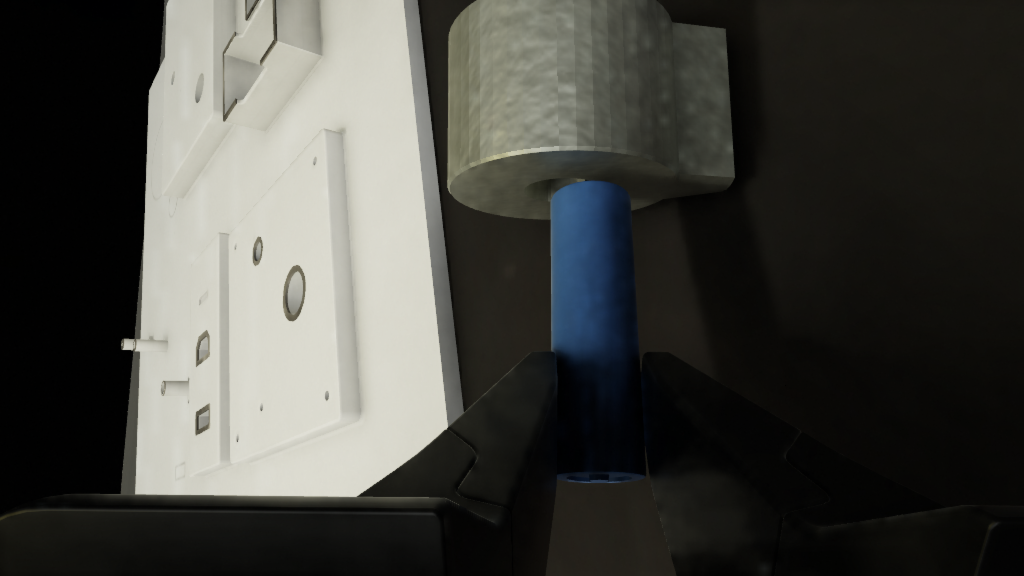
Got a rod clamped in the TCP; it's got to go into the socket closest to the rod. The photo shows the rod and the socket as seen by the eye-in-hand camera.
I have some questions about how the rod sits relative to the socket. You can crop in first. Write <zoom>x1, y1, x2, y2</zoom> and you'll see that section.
<zoom>330, 60, 820, 550</zoom>
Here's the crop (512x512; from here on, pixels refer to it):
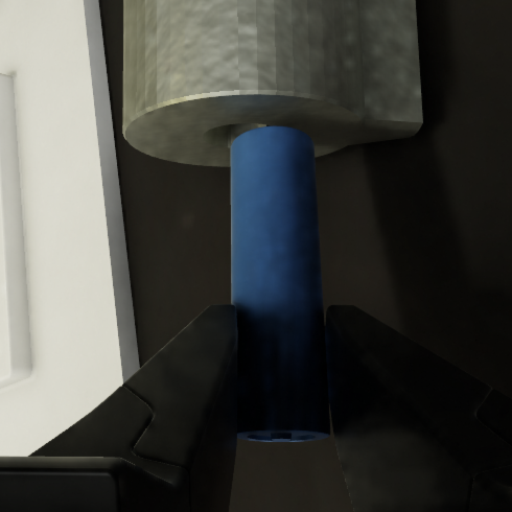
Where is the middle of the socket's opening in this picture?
(242, 136)
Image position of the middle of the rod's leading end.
(271, 142)
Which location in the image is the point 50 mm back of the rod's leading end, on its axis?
(281, 436)
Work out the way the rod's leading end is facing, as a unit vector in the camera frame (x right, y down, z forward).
[0.01, -0.93, 0.37]
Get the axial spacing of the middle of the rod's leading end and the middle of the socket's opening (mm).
4 mm
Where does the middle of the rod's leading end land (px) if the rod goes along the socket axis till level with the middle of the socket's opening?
(271, 122)
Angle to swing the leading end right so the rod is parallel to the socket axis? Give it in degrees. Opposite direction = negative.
0
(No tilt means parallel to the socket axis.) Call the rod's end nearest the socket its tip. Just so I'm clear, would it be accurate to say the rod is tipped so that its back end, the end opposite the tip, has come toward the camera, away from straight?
Yes
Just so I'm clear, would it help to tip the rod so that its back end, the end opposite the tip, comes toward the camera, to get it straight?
No
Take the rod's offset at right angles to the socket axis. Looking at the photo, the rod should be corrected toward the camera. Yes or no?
No
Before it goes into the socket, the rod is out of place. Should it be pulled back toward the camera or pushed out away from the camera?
Pushed out
